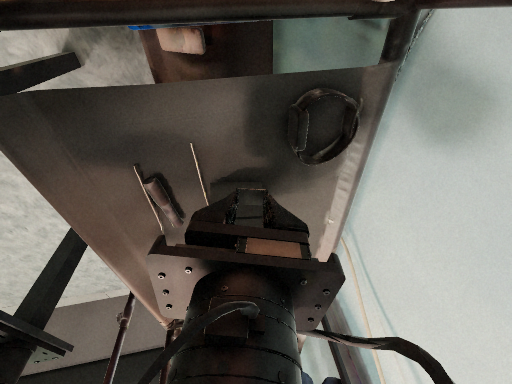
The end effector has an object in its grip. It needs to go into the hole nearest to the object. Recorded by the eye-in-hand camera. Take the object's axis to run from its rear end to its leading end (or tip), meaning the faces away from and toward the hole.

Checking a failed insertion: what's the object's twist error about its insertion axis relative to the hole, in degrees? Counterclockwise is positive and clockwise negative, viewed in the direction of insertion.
-5°

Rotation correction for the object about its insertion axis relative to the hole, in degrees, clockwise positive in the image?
-5
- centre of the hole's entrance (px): [249, 217]

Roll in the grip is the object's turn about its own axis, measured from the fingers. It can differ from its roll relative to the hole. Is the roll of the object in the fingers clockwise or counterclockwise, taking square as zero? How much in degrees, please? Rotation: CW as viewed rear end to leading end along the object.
7° counterclockwise
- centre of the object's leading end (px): [250, 204]
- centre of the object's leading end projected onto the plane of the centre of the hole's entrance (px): [249, 217]

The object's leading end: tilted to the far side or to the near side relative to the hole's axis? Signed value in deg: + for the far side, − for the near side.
0
